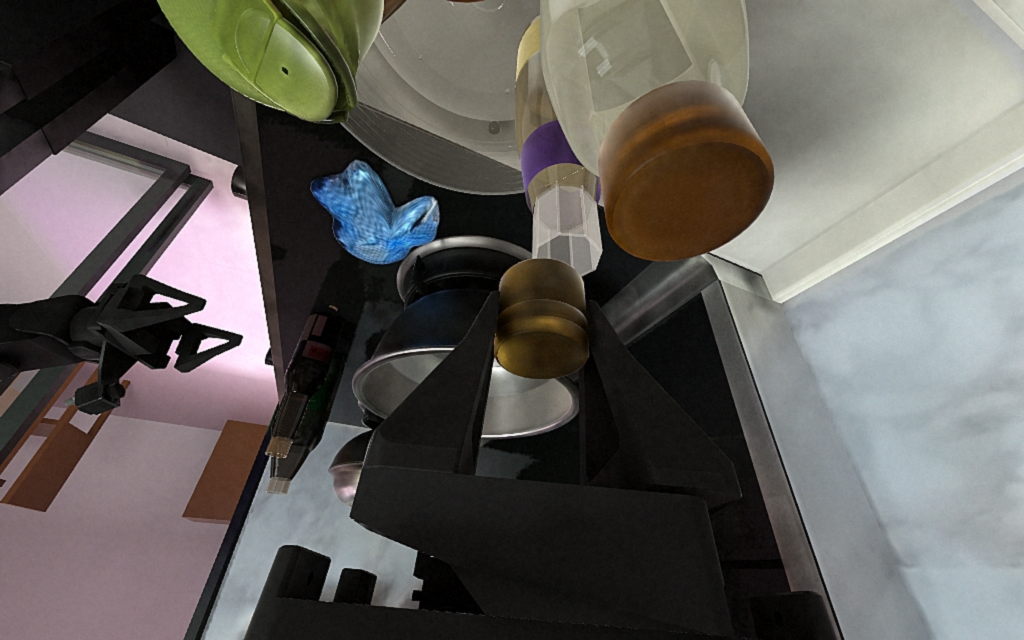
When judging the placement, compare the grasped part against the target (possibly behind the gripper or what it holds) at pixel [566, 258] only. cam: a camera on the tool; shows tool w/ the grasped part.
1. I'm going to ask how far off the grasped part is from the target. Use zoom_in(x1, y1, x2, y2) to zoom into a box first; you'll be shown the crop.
zoom_in(480, 200, 680, 400)
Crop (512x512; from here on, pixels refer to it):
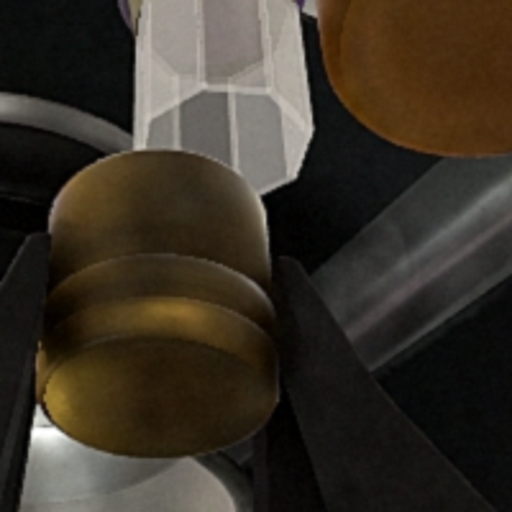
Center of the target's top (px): (221, 148)
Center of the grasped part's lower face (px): (156, 225)
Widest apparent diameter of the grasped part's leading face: 216 px
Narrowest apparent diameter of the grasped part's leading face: 146 px
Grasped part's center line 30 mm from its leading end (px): (156, 384)
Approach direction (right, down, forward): [0.04, -0.82, 0.56]
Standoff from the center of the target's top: 10.2 mm
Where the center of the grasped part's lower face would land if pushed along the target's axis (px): (156, 176)
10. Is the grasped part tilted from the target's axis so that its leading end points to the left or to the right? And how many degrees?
Right, 0.2°
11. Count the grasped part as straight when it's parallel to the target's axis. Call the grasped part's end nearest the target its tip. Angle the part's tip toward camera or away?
toward
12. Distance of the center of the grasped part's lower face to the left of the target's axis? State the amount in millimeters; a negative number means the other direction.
+10.5
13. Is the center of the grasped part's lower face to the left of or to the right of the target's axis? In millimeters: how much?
Left, 10.5 mm
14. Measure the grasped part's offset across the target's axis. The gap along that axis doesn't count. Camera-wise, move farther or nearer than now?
Nearer
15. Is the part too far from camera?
Yes
